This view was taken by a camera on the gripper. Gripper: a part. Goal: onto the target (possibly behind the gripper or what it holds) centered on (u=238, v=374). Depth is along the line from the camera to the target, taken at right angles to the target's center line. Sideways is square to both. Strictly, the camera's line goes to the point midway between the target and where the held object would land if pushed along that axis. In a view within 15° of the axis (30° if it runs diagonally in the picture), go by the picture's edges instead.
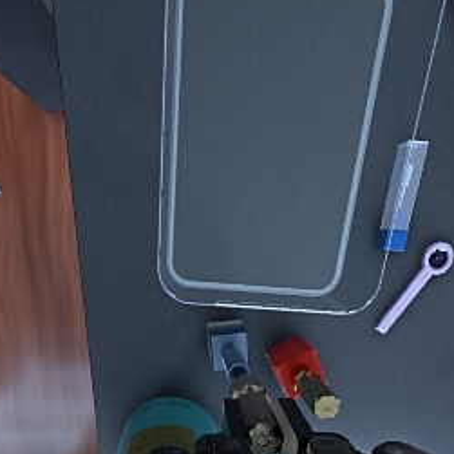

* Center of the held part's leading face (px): (245, 389)
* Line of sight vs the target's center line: 19°
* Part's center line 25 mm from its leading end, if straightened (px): (252, 409)
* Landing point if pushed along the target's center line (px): (237, 368)

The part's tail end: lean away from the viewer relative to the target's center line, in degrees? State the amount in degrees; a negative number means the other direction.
2

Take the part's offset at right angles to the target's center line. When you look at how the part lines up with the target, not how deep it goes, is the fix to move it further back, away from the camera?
Yes

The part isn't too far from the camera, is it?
No, it isn't.
